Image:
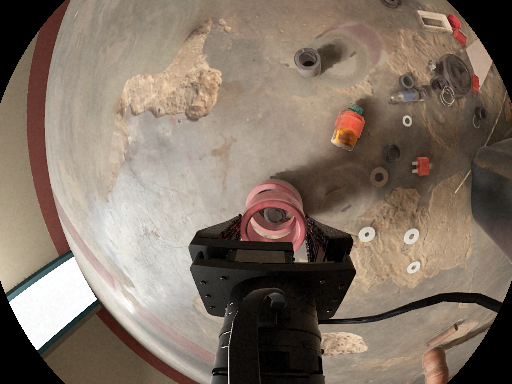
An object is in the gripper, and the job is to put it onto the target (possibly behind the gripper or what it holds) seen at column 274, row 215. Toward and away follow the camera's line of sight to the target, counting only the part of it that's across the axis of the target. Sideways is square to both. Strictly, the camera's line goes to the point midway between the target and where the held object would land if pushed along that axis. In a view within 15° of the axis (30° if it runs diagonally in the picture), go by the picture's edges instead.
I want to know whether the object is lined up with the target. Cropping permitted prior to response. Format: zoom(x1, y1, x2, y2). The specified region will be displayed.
zoom(220, 180, 320, 280)
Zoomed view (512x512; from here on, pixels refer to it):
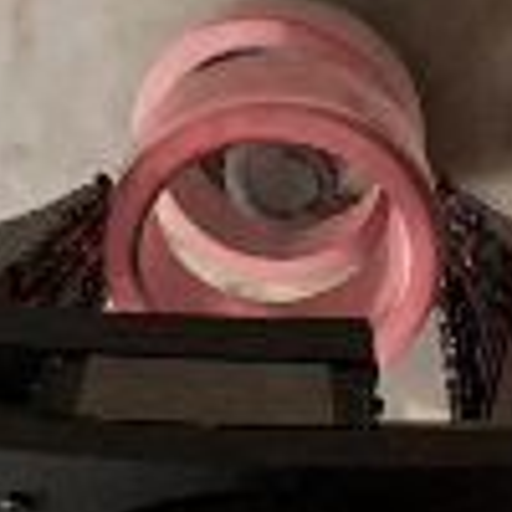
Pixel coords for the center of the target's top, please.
(281, 182)
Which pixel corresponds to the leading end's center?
(274, 199)
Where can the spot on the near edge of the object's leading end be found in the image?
(342, 65)
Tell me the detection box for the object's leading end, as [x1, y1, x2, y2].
[120, 52, 427, 326]
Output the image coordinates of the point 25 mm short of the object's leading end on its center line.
(273, 255)
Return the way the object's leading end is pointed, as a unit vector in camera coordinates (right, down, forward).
[0.09, -0.32, 0.94]
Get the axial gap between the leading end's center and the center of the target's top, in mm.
8.5 mm
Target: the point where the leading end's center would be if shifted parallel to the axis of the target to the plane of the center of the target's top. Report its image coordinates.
(283, 183)
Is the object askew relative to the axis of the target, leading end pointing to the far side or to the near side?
far side
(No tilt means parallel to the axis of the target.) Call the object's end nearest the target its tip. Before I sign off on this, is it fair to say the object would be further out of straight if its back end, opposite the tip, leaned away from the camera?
No
